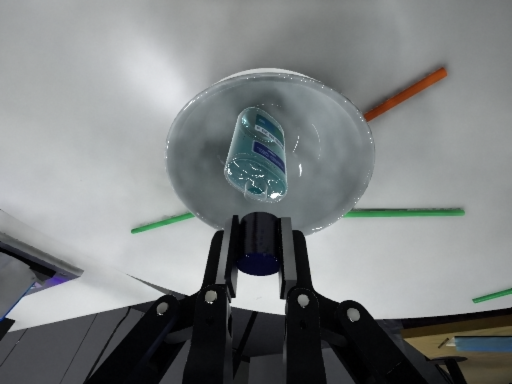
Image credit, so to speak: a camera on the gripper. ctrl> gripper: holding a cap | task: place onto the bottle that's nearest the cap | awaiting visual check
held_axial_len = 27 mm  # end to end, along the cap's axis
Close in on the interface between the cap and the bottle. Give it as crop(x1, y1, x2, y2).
crop(190, 160, 320, 290)
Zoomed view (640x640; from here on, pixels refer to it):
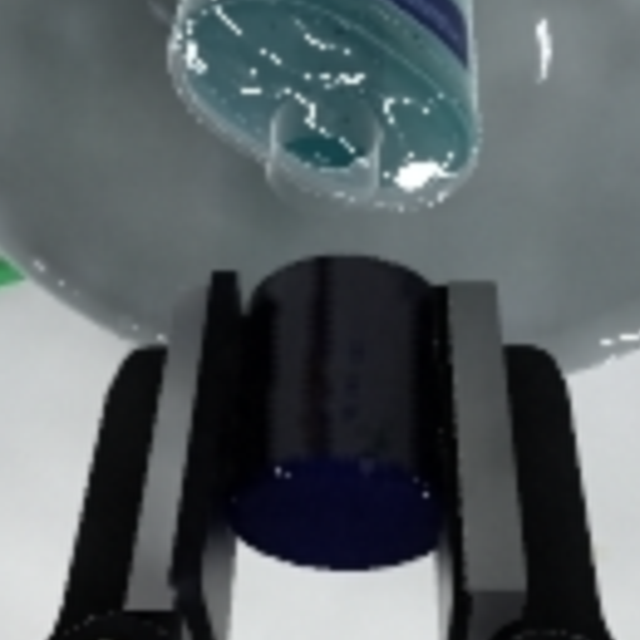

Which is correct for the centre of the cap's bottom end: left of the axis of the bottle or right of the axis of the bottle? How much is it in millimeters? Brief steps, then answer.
Leading end at (346, 314), bottle at (325, 131)
Gap along the axis ≈ 32.2 mm
Pushed straight on, it lands at (357, 134)
Its miss has a component of 32.6 px right
Scale that way ≈ 7.07 px/mm
Offset = 32.6 / 7.07 = 4.6 mm
Answer: Right, 4.6 mm

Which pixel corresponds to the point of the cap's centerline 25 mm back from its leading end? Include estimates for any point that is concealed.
(340, 511)

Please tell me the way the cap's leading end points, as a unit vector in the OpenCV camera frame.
[0.04, -0.72, 0.69]

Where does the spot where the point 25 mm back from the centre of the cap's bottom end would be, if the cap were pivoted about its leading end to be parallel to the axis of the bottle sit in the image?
(335, 505)

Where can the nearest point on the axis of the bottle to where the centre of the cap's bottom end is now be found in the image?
(308, 310)
